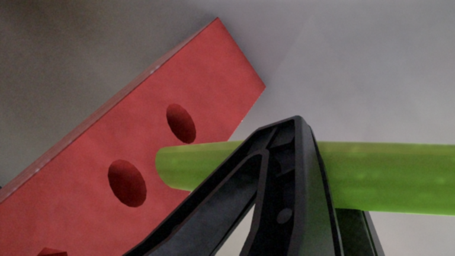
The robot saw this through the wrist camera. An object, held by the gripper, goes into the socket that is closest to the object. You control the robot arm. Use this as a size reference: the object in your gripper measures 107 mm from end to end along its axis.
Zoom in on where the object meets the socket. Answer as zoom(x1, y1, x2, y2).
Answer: zoom(60, 86, 230, 256)
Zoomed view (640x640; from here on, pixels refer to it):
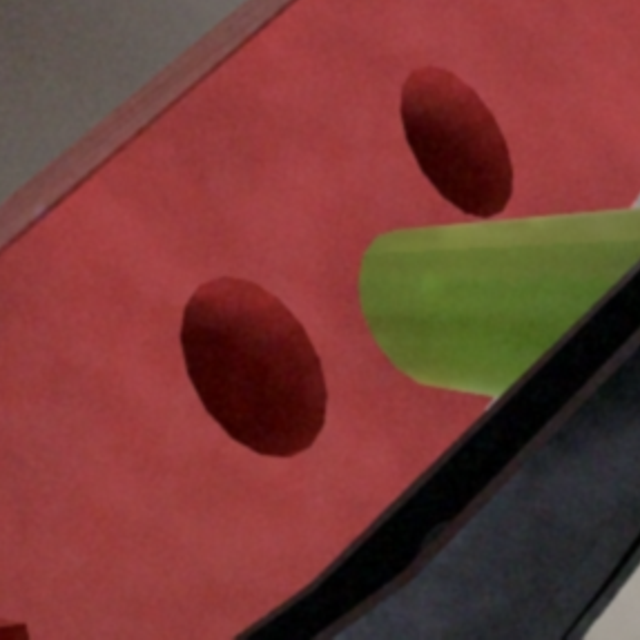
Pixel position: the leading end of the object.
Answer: [403, 308]
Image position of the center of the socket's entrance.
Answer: [256, 366]
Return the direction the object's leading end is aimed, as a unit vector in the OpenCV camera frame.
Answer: [-0.60, 0.06, 0.80]
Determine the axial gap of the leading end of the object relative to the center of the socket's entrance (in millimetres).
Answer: 26.4 mm
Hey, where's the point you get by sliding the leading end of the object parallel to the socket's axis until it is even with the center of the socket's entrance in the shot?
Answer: [255, 359]
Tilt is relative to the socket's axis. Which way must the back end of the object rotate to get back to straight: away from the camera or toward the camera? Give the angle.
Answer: Away from the camera, 12°
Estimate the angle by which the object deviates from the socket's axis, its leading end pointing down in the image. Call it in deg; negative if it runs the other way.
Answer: -10
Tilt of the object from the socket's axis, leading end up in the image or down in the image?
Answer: Up
